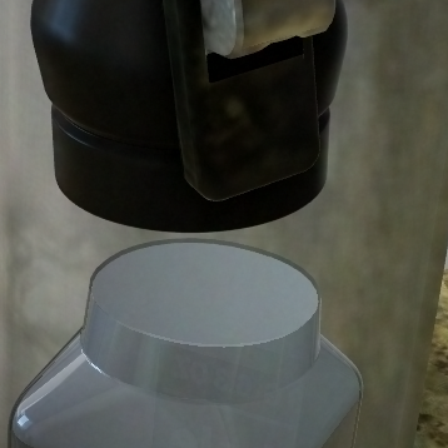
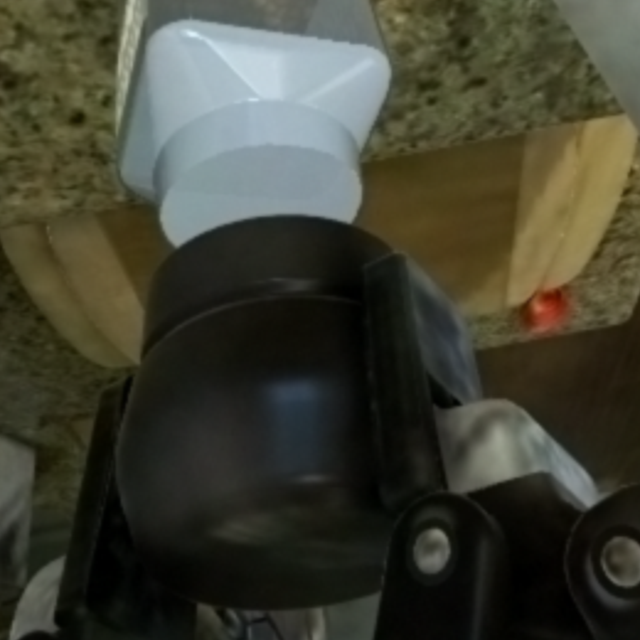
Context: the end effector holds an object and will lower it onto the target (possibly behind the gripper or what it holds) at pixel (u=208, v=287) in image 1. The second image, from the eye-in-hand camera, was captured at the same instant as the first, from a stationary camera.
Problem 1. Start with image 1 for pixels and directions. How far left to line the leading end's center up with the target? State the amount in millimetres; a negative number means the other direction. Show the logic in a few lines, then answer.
Leading end at (193, 172), target at (208, 287)
Gap along the axis ≈ 22.2 mm
Pushed straight on, it lands at (184, 283)
Its miss has a component of 24.3 px left
Scale that way ≈ 5.52 px/mm
Offset = 24.3 / 5.52 = 4.4 mm
Final answer: -4.4
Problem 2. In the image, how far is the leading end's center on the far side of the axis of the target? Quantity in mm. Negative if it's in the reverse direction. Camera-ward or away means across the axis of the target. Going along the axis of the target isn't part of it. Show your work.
Image 1: leading end at (193, 172), target at (208, 287)
Image 2: leading end at (279, 298), target at (262, 214)
Let g be the gap along the axis, d the offset away from image 1's camera, and s the offset to the right in image 1
s ≈ -4.4 mm
In image 1 it looks 20.2 mm out along the axis: 0.89 g + 0.46 d = 20.2
In image 2 it looks 0.8 mm across the axis (right is positive): 1.0 d + 0.05 s = 0.8
Solving: g = 22.2 mm, d = 1.0 mm
Final answer: 1.0
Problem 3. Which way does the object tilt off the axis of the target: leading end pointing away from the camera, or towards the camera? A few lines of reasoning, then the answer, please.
Leading end at (193, 172)
10 mm back along its center line: (194, 121)
If it were straight, that would be at (198, 120)
The difference has a component of 1.1 px towards the camera
At about 1.99 px/mm, that's 1.1 / 1.99 = 0.6 mm
Its back end leans asin(0.6 / 10) = 3° that way, so its leading end points away from the camera
Final answer: Away
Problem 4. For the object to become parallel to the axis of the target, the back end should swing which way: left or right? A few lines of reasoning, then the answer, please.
Leading end at (193, 172)
10 mm back along its center line: (194, 121)
If it were straight, that would be at (198, 120)
The difference has a component of 4.4 px left
At about 5.82 px/mm, that's 4.4 / 5.82 = 0.8 mm
Its back end leans asin(0.8 / 10) = 5° that way, so its leading end points right
Final answer: Right
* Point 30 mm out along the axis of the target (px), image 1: (222, 136)
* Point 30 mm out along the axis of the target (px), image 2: (282, 351)
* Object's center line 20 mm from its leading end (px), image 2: (288, 404)
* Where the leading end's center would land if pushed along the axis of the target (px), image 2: (264, 200)
